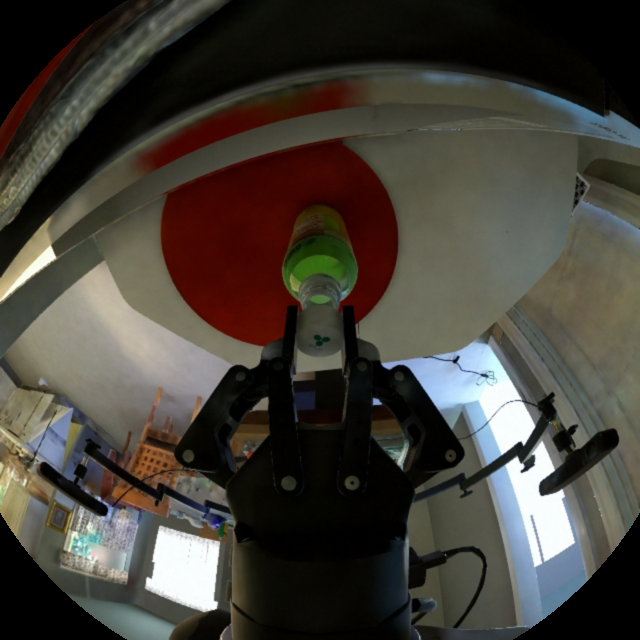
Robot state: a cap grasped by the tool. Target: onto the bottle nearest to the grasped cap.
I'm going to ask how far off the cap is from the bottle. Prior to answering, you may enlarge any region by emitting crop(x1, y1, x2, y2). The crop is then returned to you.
crop(280, 250, 380, 350)
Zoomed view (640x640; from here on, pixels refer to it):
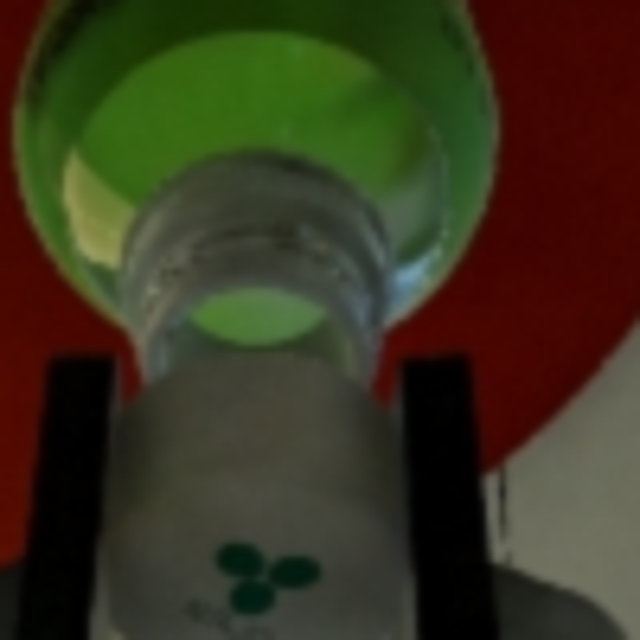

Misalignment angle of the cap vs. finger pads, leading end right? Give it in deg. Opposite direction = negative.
0

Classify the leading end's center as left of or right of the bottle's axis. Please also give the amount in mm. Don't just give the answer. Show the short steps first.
Leading end at (254, 463), bottle at (257, 373)
Gap along the axis ≈ 16.4 mm
Pushed straight on, it lands at (254, 370)
Its miss has a component of 3.7 px left
Scale that way ≈ 9.36 px/mm
Offset = 3.7 / 9.36 = 0.4 mm
=> 0.4 mm left

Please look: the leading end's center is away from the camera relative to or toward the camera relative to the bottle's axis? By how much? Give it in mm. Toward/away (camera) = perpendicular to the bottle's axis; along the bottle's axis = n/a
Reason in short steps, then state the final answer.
Leading end at (254, 463), bottle at (257, 373)
Gap along the axis ≈ 16.4 mm
Pushed straight on, it lands at (254, 370)
Its miss has a component of 2.6 px toward the camera
Scale that way ≈ 7.79 px/mm
Offset = 2.6 / 7.79 = 0.3 mm
=> 0.3 mm toward

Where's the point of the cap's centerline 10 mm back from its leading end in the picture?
(255, 535)

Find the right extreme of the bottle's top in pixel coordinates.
(375, 372)

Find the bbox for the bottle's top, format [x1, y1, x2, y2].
[142, 273, 371, 464]

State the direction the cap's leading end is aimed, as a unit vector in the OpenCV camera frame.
[-0.01, -0.67, 0.74]

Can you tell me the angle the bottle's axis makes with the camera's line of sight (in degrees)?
34

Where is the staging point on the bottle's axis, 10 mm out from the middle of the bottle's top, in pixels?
(258, 427)

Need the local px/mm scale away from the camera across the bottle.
7.8

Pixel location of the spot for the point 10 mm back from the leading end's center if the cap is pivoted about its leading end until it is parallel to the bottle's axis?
(254, 526)
